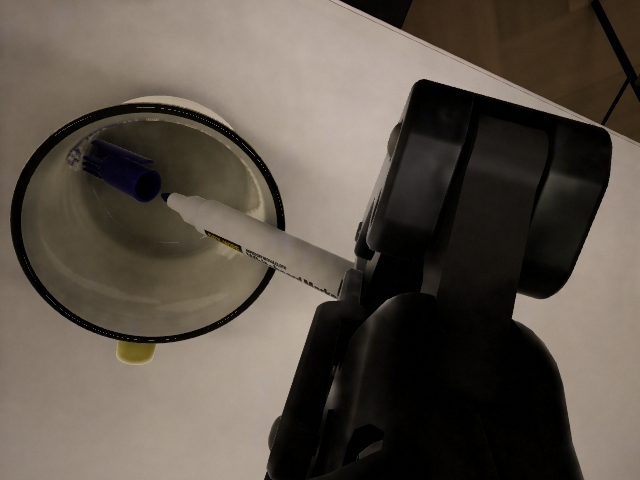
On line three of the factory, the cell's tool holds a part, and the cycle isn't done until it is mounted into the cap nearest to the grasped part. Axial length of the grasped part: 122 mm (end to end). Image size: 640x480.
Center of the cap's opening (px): (147, 186)
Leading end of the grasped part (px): (162, 194)
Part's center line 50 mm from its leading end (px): (245, 234)
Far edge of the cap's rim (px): (157, 191)
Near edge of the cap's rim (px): (137, 181)
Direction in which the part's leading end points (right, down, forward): [-0.83, -0.36, 0.42]
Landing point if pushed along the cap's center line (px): (150, 189)
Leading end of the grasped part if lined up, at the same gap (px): (158, 191)
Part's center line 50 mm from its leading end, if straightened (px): (245, 235)
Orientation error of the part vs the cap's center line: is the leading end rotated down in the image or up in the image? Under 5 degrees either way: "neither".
neither
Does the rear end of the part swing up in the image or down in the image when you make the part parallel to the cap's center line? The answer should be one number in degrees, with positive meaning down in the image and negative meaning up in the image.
0.4
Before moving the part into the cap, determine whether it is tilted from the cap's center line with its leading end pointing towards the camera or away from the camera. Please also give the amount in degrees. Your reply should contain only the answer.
Towards, 0.1 degrees
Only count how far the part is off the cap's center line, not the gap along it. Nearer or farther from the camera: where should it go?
nearer
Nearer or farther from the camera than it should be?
farther
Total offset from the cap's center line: 0.0027 m
